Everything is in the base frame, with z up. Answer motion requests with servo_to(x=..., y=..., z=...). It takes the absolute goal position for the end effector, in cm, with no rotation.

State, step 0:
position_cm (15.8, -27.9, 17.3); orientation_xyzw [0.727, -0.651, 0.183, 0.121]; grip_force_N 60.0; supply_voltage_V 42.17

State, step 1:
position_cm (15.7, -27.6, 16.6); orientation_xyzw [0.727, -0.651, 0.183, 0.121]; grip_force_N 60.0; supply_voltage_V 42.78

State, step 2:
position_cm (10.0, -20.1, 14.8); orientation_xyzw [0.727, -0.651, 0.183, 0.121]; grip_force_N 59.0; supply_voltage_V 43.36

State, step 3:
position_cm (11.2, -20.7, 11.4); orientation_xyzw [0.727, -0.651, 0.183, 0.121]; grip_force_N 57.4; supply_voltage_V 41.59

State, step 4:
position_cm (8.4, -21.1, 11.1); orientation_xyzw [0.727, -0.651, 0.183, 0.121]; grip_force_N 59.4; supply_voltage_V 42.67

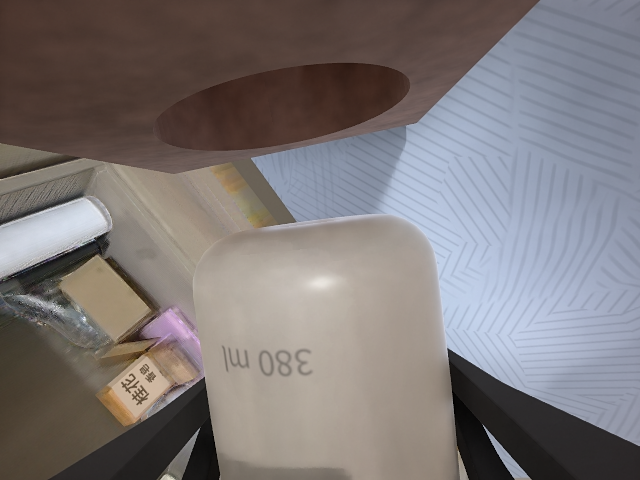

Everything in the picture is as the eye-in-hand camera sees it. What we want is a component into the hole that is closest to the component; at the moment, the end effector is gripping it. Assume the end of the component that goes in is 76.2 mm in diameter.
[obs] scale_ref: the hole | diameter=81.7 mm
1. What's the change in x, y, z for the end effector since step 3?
(-2.8, -0.4, -0.3)

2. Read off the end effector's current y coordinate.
-21.1

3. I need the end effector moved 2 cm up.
servo_to(x=8.4, y=-21.1, z=13.1)
